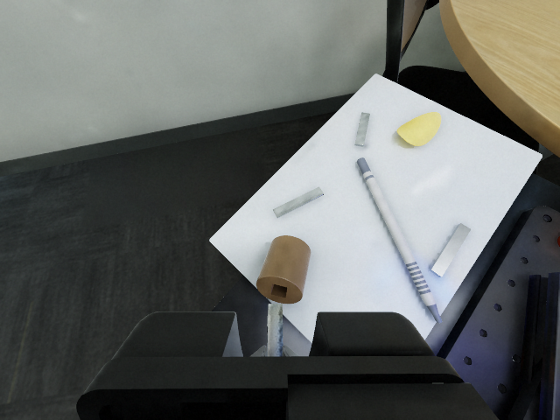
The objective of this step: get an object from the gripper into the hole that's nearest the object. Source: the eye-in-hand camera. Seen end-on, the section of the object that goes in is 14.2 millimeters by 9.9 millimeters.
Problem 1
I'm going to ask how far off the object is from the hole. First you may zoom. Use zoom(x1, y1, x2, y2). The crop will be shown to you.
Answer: zoom(220, 240, 330, 350)
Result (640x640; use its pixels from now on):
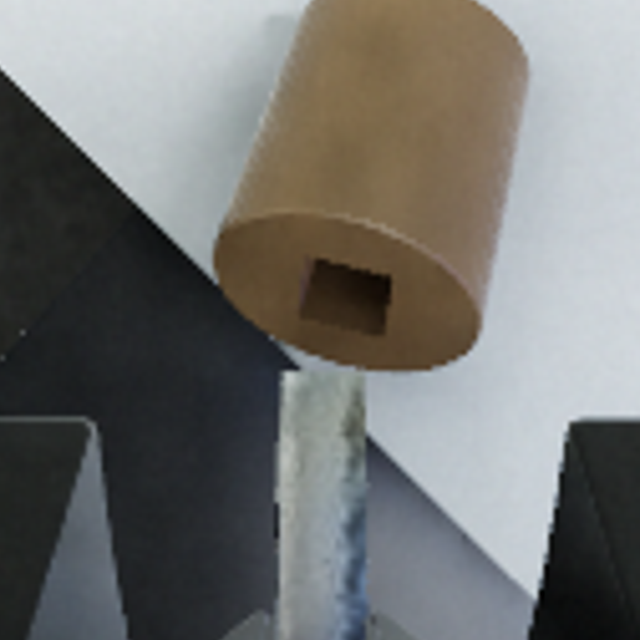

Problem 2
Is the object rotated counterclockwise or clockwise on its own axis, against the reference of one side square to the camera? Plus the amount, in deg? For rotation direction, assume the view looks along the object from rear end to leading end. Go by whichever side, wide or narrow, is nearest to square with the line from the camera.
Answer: 2.3° clockwise

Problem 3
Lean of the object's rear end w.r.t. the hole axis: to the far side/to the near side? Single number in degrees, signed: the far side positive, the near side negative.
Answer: 1.8

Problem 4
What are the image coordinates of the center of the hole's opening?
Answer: [343, 297]

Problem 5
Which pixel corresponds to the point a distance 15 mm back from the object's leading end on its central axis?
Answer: [319, 523]

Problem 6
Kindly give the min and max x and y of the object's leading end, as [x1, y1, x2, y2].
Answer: [279, 368, 364, 416]

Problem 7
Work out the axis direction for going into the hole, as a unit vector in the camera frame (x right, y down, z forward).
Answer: [0.25, -0.63, 0.73]

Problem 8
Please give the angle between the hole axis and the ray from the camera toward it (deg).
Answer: 61.3

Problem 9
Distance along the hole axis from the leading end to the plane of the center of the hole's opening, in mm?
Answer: 14.5 mm

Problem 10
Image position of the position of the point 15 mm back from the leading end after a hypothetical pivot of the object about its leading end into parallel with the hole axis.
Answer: [286, 516]

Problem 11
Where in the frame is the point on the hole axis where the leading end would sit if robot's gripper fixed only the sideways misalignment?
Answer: [314, 401]

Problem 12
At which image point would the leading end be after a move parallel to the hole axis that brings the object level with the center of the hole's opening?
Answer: [350, 289]

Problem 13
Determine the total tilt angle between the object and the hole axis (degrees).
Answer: 15.5
